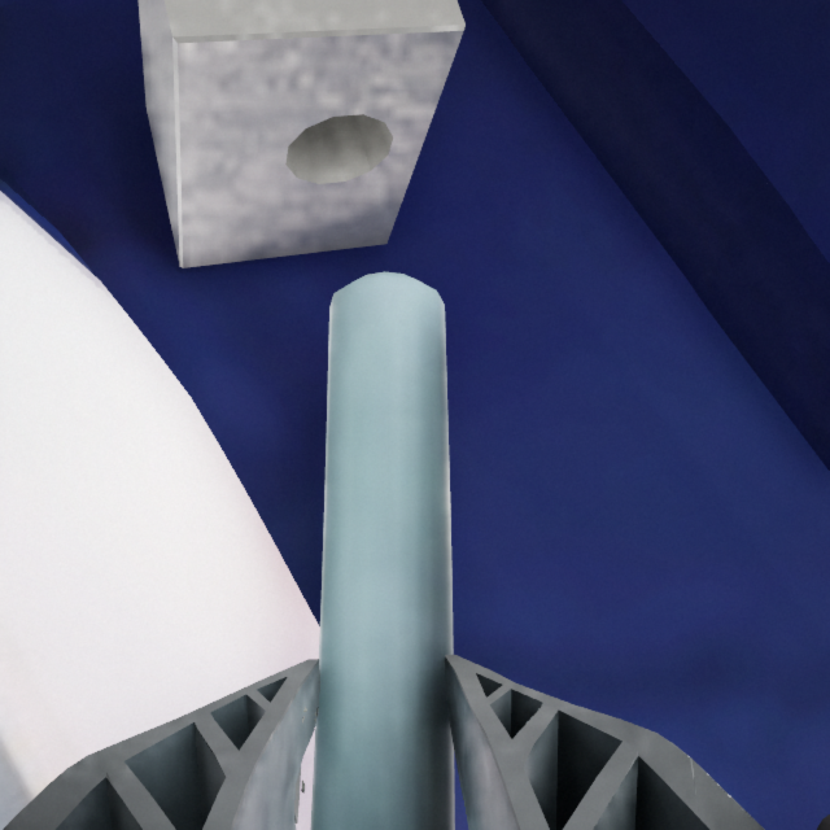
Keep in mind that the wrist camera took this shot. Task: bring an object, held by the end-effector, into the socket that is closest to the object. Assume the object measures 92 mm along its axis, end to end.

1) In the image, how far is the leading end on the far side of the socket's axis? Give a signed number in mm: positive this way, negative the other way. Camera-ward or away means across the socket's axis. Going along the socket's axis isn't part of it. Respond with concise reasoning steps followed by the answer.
Leading end at (387, 291), socket at (339, 150)
Gap along the axis ≈ 29.4 mm
Pushed straight in, it lands at (343, 137)
Its miss has a component of 12.2 px closer to the camera
Scale that way ≈ 3.57 px/mm
Offset = 12.2 / 3.57 = 3.4 mm
So: -3.4
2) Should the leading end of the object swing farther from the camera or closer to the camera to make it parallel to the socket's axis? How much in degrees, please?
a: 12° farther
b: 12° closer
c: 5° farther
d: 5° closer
d
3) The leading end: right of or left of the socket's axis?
Right
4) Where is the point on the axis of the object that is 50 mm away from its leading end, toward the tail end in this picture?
(384, 612)
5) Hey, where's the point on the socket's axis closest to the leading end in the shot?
(383, 302)
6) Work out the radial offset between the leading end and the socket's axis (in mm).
3.6 mm
